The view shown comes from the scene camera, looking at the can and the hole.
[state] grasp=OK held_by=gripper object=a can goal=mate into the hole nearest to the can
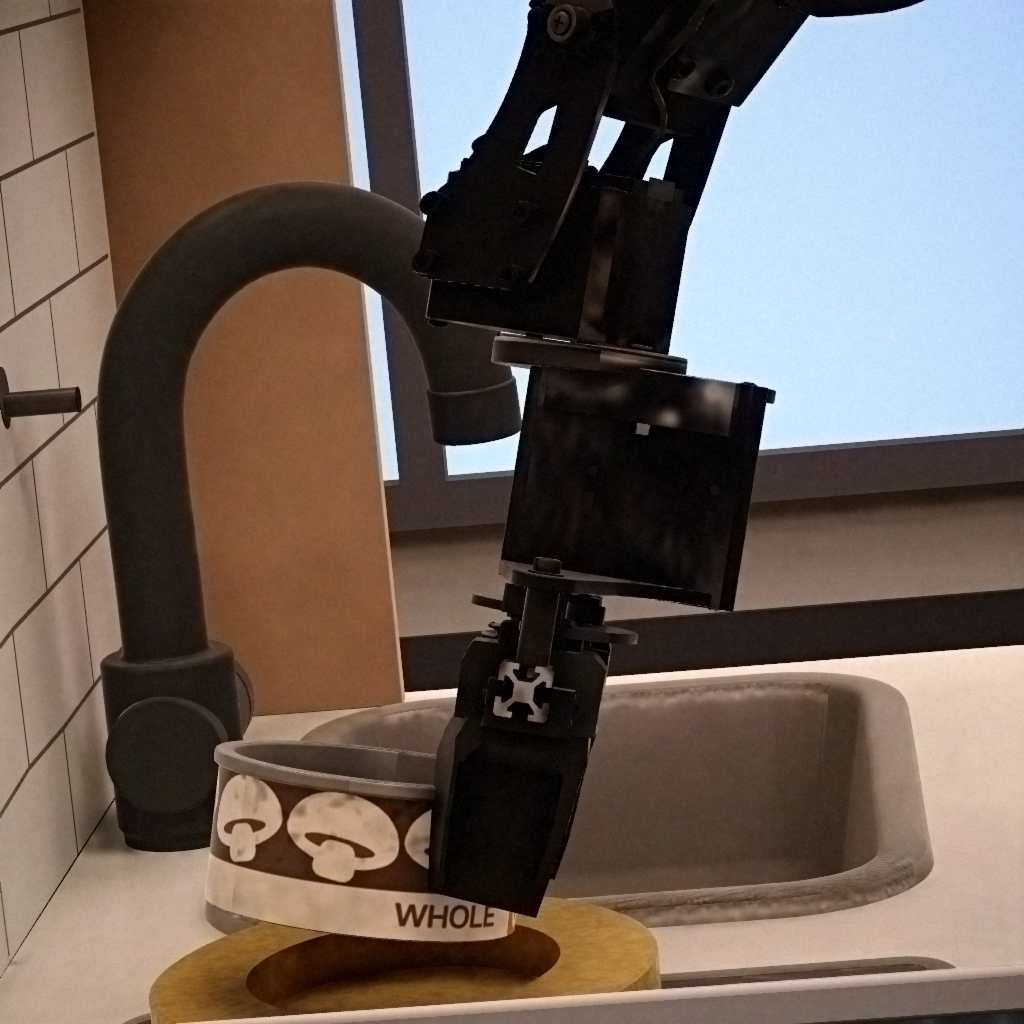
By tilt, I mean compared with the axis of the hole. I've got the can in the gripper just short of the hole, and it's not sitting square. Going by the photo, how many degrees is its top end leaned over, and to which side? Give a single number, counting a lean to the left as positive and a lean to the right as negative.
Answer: -12°
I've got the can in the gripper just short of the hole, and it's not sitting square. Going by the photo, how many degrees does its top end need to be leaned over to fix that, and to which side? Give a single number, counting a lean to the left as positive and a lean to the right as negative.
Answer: 12°
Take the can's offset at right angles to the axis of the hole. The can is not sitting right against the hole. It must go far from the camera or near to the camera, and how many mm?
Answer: Far from the camera, by 7 mm.
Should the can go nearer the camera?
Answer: No
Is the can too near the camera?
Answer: Yes
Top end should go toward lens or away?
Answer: toward
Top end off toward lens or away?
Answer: away
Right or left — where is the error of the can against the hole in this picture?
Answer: Left
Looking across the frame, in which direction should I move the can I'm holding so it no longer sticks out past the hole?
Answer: To the right.
